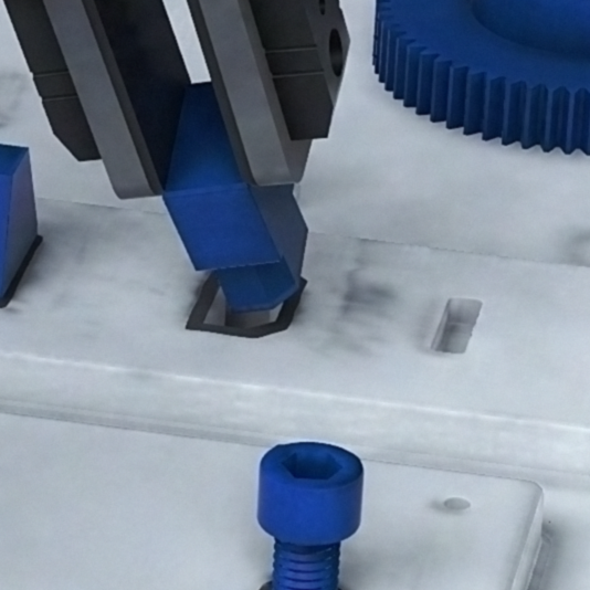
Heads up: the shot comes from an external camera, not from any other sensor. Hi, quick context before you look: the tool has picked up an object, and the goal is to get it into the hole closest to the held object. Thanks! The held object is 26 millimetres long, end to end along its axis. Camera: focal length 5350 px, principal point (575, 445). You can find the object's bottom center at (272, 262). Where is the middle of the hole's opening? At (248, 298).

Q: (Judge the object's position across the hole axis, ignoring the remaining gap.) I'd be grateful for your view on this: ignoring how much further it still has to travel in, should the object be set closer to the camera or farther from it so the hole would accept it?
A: farther

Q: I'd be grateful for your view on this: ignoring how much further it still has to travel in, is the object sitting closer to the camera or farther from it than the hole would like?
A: closer

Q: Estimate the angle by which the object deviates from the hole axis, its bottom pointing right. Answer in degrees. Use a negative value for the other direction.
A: 19

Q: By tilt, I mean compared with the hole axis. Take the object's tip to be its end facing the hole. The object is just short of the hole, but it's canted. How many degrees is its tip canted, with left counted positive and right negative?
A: -19°

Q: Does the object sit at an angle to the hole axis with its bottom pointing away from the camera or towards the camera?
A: away

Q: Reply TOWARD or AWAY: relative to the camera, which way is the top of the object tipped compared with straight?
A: TOWARD
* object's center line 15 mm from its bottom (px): (238, 187)
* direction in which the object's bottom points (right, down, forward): [0.26, 0.65, 0.72]
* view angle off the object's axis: 47°
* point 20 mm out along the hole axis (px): (255, 166)
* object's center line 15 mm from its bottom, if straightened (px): (277, 162)
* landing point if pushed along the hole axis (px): (269, 310)
